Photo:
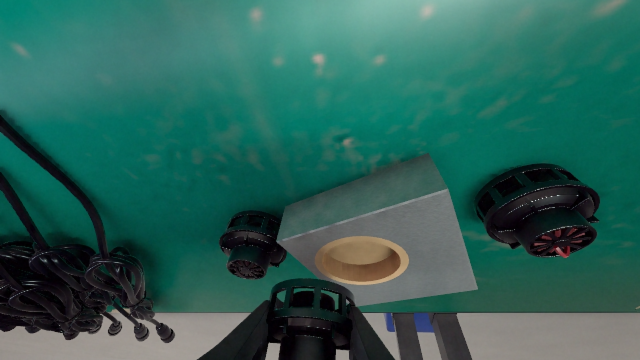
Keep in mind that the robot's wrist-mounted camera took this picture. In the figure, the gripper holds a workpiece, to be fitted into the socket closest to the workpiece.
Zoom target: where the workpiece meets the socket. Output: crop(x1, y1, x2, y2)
crop(120, 50, 430, 360)
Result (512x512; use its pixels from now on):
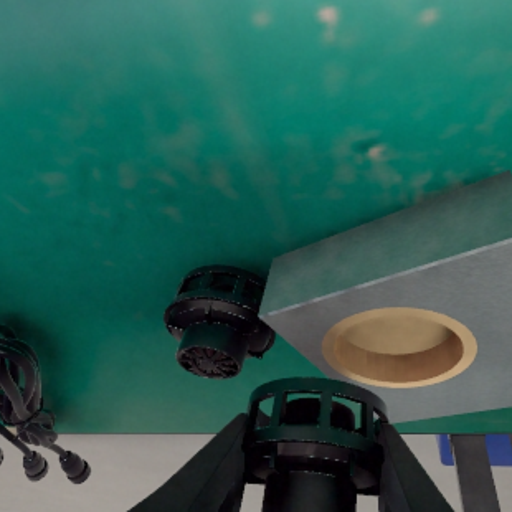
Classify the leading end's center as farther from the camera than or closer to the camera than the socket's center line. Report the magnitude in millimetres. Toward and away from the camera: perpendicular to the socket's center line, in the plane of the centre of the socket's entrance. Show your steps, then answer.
Leading end at [318, 408], socket at [397, 352]
Gap along the axis ≈ 17.1 mm
Pushed straight in, it lands at [323, 350]
Its miss has a component of 1.1 px farther from the camera
Scale that way ≈ 1.67 px/mm
Offset = 1.1 / 1.67 = 0.7 mm
So: 0.7 mm farther
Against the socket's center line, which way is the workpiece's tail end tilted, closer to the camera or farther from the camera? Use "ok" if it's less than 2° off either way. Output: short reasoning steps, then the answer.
If it were straight, the workpiece would be seen about 69° from end-on
It's seen about 70° from end-on
Its tail end leans 70 - 69 = 1° farther from the camera, so its leading end points closer to the camera
So: ok
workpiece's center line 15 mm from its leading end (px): [312, 472]
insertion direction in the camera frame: [0.07, -0.65, 0.76]
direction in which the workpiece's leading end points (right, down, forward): [0.07, -0.66, 0.75]
